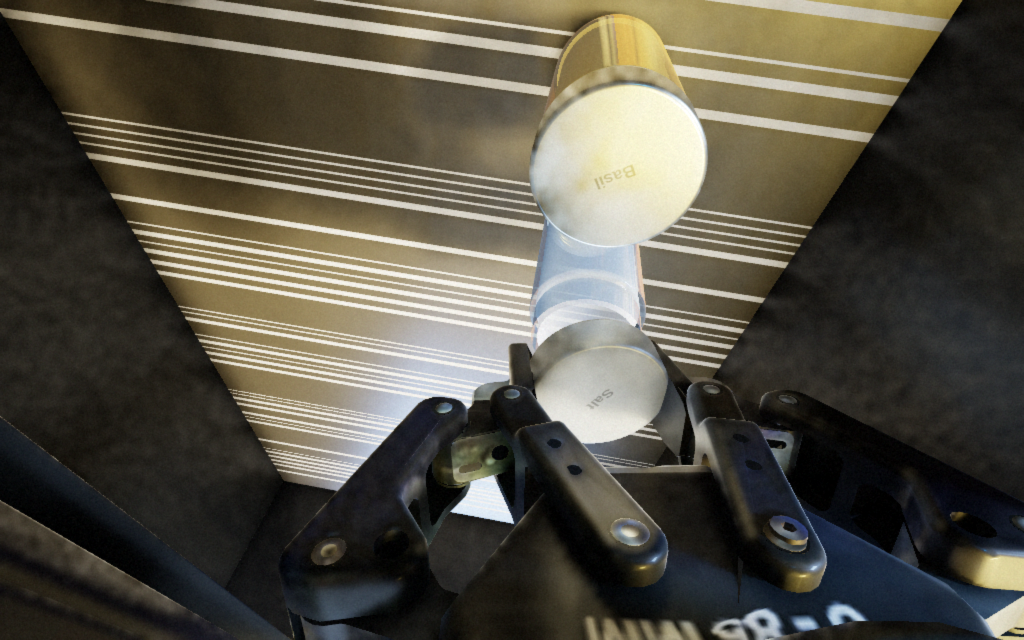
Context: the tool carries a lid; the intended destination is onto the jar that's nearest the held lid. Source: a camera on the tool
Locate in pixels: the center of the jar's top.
[586, 319]
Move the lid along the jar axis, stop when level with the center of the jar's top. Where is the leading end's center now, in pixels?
[592, 325]
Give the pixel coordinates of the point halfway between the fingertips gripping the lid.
[580, 361]
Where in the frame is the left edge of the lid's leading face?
[527, 377]
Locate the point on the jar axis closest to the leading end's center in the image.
[584, 365]
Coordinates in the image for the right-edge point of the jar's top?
[644, 320]
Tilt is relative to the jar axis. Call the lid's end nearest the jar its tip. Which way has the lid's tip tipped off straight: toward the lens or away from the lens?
Away from the lens, by 8°.
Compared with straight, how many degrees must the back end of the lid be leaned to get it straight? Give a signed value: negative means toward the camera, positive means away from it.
+8°
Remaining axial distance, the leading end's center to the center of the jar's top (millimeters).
23 mm
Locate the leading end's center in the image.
[592, 371]
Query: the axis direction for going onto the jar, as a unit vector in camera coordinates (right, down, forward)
[0.14, -0.68, 0.72]
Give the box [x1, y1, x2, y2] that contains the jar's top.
[530, 274, 644, 356]
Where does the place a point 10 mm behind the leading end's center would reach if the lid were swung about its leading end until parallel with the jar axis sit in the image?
[591, 395]
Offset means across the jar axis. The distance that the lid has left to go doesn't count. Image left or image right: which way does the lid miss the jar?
Image right
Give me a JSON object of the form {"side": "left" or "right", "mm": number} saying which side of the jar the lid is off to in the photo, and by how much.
{"side": "right", "mm": 2}
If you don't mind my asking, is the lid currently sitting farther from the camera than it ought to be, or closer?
farther
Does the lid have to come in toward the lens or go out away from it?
in
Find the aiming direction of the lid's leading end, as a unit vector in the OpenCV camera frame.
[-0.04, -0.57, 0.82]
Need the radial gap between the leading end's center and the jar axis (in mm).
4
